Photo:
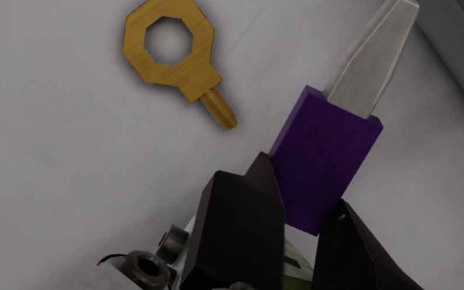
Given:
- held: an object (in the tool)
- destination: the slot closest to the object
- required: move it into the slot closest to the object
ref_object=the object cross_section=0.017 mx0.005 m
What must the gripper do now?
Tilt the object's rear end 4 degrees to the left and 15 degrees further from the camera, pivoting on its leading end. Twist it 3 degrees clockwise, as seen from its rear end. Shift the object 4 mm further from the camera. Then guide it straight in.
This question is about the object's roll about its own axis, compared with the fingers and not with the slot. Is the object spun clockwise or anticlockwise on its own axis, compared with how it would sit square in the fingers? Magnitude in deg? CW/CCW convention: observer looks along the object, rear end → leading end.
Anticlockwise, 6 degrees
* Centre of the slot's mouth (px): (263, 249)
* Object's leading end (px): (280, 216)
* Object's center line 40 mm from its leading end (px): (375, 52)
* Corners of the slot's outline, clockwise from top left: (225, 228), (297, 260), (301, 269), (227, 236)
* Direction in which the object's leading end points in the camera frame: [-0.43, 0.83, 0.34]
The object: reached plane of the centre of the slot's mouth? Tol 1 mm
No
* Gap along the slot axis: 9 mm
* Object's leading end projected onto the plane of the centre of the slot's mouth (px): (262, 253)
